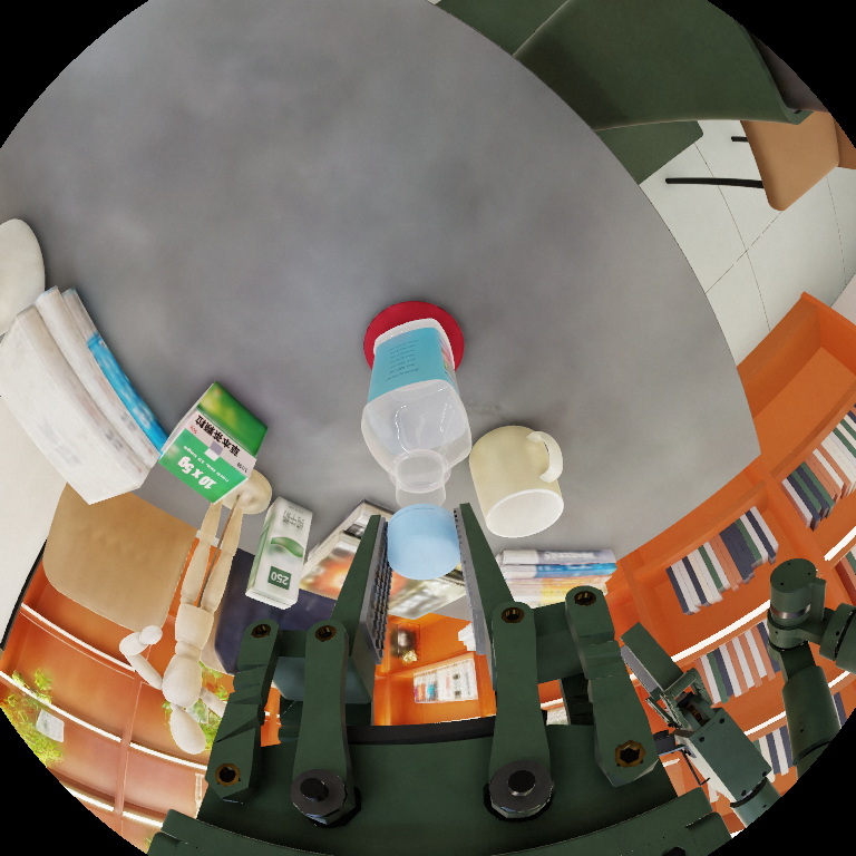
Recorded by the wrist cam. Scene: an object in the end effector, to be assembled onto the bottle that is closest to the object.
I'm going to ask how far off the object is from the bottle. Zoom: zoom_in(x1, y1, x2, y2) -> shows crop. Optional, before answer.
zoom_in(310, 430, 510, 630)
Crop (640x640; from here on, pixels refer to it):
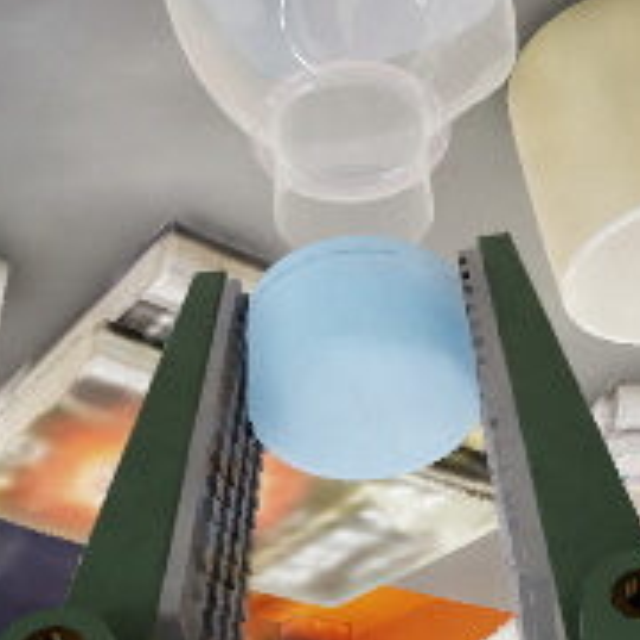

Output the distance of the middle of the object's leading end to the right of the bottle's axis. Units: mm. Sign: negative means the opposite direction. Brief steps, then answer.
Leading end at (358, 314), bottle at (350, 138)
Gap along the axis ≈ 38.0 mm
Pushed straight on, it lands at (349, 123)
Its miss has a component of 0.3 px to the left
Scale that way ≈ 6.01 px/mm
Offset = 0.3 / 6.01 = 0.0 mm
=> 0.0

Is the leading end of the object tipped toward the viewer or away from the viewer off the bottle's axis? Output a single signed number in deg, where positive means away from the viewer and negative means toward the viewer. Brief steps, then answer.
If it were straight, the object would be seen about 56° from end-on
It's seen about 46° from end-on
Its rear end leans 56 - 46 = 10° toward the viewer, so its leading end points away from the viewer
=> +10

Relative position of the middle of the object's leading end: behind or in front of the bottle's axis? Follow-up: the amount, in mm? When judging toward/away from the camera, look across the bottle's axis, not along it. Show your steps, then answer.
Leading end at (358, 314), bottle at (350, 138)
Gap along the axis ≈ 38.0 mm
Pushed straight on, it lands at (349, 123)
Its miss has a component of 15.1 px toward the viewer
Scale that way ≈ 4.17 px/mm
Offset = 15.1 / 4.17 = 3.6 mm
=> In front, 3.6 mm

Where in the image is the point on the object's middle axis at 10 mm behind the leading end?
(362, 367)

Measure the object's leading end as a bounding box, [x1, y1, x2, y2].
[247, 233, 467, 385]

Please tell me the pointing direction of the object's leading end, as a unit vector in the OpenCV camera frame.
[-0.06, -0.50, 0.86]

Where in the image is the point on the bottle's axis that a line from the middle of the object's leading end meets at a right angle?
(359, 328)
